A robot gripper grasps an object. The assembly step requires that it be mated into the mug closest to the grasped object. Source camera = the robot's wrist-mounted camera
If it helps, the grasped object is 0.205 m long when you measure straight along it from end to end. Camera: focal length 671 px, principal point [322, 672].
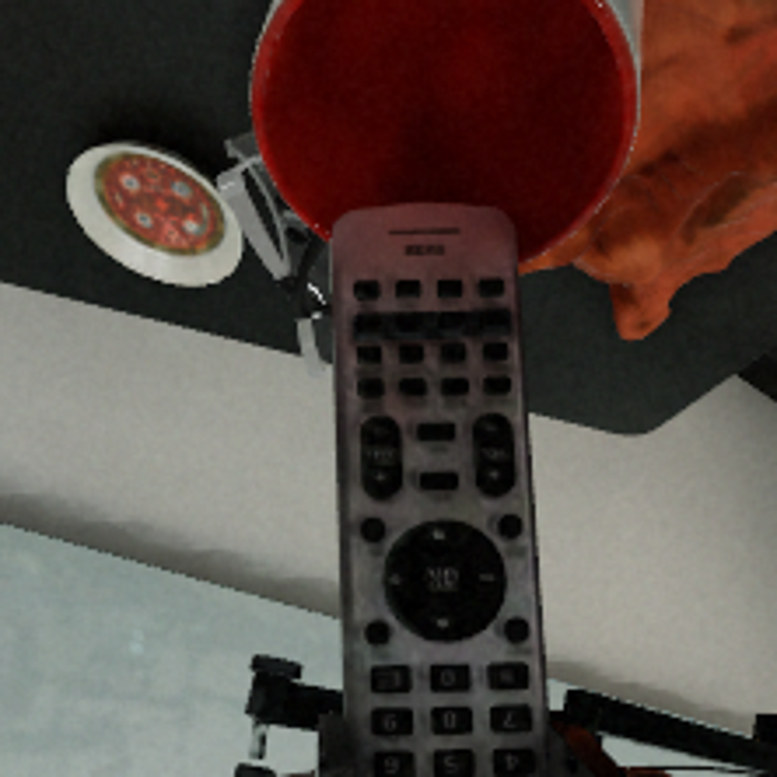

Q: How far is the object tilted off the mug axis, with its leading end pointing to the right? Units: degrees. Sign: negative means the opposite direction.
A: -12

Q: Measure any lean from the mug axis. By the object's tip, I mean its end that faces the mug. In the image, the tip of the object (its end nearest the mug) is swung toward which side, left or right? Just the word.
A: left

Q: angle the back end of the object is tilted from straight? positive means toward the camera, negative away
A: +2°

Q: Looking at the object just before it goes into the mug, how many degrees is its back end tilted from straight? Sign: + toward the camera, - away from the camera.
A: +2°

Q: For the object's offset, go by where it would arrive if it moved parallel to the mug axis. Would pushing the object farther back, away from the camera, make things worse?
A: Yes

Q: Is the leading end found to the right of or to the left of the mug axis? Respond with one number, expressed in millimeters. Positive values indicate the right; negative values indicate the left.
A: -0.9

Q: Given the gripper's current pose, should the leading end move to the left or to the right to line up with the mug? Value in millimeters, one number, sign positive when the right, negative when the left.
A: 0.9

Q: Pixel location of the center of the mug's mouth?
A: [433, 150]

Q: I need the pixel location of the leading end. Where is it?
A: [417, 220]

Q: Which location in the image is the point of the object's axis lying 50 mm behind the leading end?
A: [426, 395]

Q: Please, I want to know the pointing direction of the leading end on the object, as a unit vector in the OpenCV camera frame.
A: [-0.03, -0.99, 0.13]

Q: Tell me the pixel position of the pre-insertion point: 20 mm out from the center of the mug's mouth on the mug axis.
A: [419, 226]

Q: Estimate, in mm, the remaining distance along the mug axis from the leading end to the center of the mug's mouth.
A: 2.8 mm

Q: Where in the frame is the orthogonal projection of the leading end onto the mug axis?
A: [431, 161]

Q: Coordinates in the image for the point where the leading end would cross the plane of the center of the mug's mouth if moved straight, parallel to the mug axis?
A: [418, 210]

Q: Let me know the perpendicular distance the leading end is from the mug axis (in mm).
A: 18.6 mm
